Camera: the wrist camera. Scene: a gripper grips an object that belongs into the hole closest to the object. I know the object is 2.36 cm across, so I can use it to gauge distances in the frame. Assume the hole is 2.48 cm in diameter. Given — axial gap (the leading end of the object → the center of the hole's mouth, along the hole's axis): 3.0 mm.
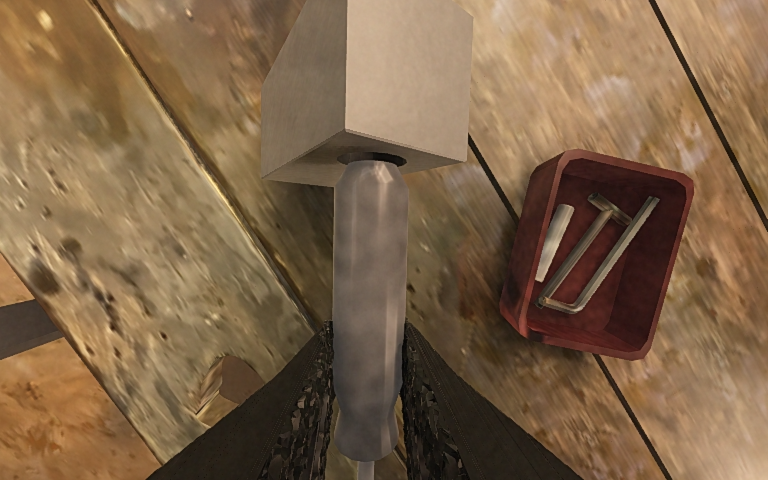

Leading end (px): (372,163)
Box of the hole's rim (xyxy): [336, 152, 406, 168]
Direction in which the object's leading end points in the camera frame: [0.02, -1.00, -0.06]
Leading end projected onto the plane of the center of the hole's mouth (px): (372,153)
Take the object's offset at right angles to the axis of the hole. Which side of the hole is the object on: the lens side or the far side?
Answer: the lens side
